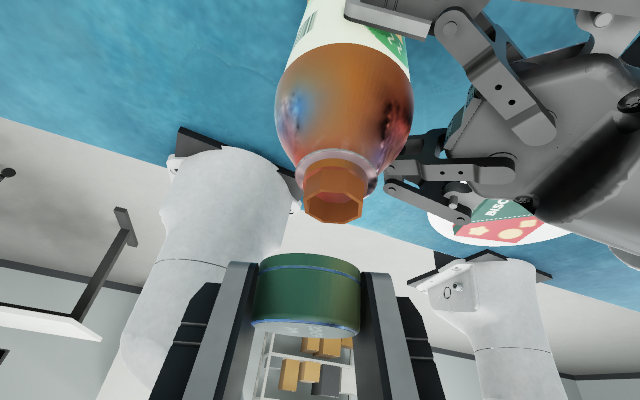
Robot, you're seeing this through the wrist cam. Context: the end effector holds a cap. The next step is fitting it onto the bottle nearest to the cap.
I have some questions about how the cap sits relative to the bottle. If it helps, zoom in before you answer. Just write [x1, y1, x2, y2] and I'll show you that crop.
[190, 100, 470, 380]
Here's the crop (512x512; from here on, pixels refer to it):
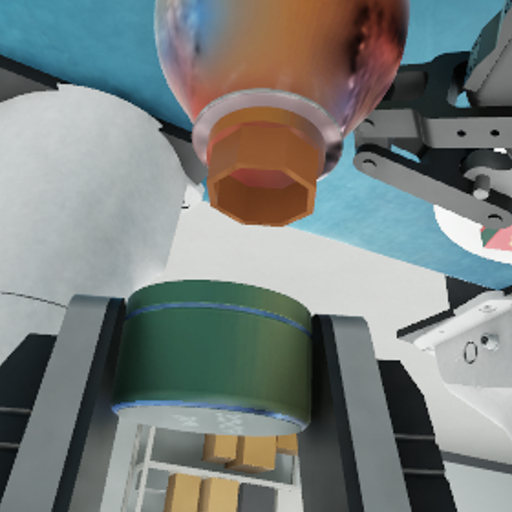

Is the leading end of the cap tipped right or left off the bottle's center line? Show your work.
Leading end at (219, 313)
10 mm back along its center line: (213, 380)
If it were straight, that would be at (211, 379)
The difference has a component of 2.1 px right
At about 6.9 px/mm, that's 2.1 / 6.9 = 0.3 mm
Its back end leans asin(0.3 / 10) = 2° that way, so its leading end points left
Final answer: Left

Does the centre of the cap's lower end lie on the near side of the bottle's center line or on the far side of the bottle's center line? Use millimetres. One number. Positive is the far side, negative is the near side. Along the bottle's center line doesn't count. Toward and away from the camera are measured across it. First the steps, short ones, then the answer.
Leading end at (219, 313), bottle at (260, 197)
Gap along the axis ≈ 29.3 mm
Pushed straight on, it lands at (238, 165)
Its miss has a component of 30.0 px to the near side
Scale that way ≈ 3.01 px/mm
Offset = 30.0 / 3.01 = 10.0 mm
Final answer: -10.0

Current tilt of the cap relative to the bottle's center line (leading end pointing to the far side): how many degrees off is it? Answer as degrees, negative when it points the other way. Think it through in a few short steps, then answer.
If it were straight, the cap would be seen about 68° from end-on
It's seen about 72° from end-on
Its back end leans 72 - 68 = 4° to the far side, so its leading end points to the near side
Final answer: -4

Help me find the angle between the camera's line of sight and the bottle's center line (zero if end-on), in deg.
56 degrees

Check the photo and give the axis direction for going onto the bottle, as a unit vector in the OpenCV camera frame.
[0.10, -0.80, 0.58]

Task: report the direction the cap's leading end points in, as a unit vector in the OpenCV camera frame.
[0.08, -0.85, 0.52]

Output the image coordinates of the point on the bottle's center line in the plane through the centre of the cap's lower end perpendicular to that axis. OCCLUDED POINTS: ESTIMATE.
(247, 339)
